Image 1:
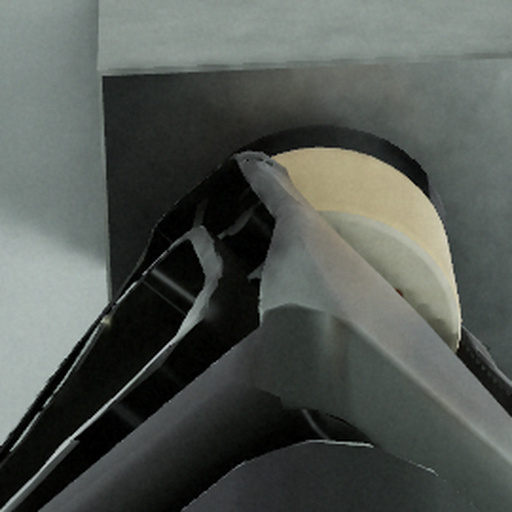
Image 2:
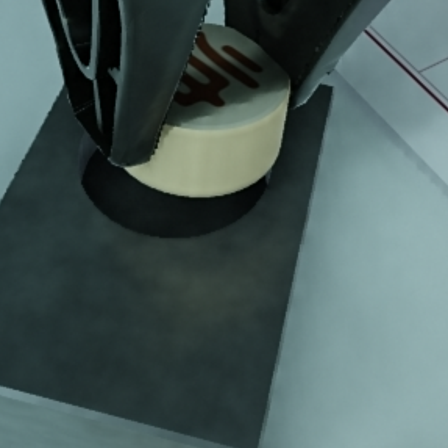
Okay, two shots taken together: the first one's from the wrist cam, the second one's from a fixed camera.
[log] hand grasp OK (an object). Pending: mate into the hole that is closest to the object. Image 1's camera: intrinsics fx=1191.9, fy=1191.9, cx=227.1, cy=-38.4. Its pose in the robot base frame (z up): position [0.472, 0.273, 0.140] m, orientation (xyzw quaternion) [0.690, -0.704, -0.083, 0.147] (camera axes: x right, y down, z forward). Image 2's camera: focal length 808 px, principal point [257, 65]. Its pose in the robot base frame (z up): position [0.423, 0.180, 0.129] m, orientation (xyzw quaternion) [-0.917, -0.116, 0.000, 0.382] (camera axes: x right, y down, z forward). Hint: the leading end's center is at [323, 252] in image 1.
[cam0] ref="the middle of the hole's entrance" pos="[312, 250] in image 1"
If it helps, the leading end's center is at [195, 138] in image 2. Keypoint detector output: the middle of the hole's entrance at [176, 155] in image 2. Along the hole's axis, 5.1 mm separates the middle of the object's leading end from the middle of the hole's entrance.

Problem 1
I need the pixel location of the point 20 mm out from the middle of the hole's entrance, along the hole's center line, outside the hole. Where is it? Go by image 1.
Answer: [347, 372]
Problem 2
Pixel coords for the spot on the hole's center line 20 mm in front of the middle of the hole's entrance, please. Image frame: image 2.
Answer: [178, 61]
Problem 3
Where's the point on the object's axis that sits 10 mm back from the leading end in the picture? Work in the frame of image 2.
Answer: [200, 84]
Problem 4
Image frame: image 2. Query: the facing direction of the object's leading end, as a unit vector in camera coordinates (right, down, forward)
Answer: [-0.11, 0.80, 0.59]
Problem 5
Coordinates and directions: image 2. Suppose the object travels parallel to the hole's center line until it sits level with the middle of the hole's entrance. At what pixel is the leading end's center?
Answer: [194, 160]
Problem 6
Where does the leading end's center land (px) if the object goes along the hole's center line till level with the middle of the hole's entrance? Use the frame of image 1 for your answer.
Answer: [314, 226]
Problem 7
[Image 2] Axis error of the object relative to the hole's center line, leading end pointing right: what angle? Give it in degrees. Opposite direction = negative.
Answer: -2
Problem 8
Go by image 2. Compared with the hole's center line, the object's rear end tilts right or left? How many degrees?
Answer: right, 2 deg
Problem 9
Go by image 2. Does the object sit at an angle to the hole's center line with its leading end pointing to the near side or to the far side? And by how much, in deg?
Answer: near side, 9 deg
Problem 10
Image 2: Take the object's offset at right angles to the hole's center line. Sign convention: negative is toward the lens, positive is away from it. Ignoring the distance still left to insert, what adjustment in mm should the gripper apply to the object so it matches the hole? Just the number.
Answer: 0.9
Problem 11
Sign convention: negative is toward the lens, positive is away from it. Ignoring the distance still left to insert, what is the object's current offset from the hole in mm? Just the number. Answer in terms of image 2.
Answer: -0.9
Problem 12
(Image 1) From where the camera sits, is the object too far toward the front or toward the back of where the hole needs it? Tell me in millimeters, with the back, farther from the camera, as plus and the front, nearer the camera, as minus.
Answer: -2.7 mm
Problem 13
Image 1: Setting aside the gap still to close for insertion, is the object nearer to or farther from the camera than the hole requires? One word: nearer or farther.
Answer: nearer
